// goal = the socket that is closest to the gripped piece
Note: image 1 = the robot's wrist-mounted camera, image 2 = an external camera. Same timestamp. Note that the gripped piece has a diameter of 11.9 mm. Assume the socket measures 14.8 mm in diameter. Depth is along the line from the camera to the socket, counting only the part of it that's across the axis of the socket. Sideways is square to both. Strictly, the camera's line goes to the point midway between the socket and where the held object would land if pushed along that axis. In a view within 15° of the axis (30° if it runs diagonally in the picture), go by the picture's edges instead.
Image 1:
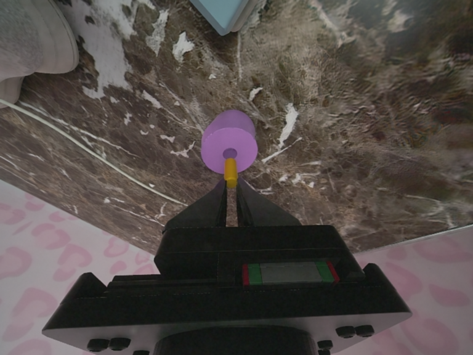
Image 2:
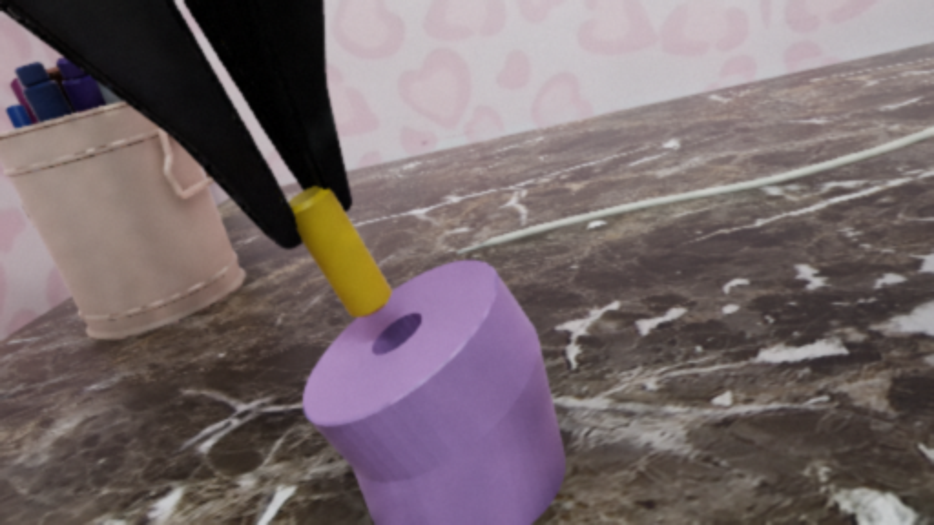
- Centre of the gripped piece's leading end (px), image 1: (230, 162)
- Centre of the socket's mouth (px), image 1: (230, 154)
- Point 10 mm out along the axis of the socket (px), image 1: (231, 160)
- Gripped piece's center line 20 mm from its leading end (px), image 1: (230, 174)
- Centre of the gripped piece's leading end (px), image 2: (372, 305)
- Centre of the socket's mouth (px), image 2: (396, 333)
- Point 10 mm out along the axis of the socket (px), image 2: (373, 303)
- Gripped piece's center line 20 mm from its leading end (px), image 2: (331, 239)
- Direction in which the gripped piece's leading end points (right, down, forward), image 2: [0.42, 0.80, 0.42]
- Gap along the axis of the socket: 8 mm
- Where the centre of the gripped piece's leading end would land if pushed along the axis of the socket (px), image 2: (391, 329)
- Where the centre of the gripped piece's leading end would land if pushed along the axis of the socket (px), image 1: (229, 157)

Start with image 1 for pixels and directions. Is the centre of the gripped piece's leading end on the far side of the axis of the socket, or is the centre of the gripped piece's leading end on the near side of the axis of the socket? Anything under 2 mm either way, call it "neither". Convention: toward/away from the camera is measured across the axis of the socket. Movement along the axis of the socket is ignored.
Far side

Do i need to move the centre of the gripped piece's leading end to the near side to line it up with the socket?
Yes

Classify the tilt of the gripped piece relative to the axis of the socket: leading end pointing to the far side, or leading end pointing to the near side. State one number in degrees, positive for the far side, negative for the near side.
6.7

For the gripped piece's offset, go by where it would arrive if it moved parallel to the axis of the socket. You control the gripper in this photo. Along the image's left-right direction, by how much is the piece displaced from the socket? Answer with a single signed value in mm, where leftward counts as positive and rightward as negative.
+1 mm

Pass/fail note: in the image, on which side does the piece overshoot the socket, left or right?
Left

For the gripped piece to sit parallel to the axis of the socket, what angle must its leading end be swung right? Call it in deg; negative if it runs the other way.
-3.9

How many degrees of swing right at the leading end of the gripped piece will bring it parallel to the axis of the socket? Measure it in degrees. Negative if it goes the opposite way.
-3.9

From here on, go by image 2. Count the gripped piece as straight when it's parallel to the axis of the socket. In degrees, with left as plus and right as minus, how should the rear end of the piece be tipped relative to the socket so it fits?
+5.6°
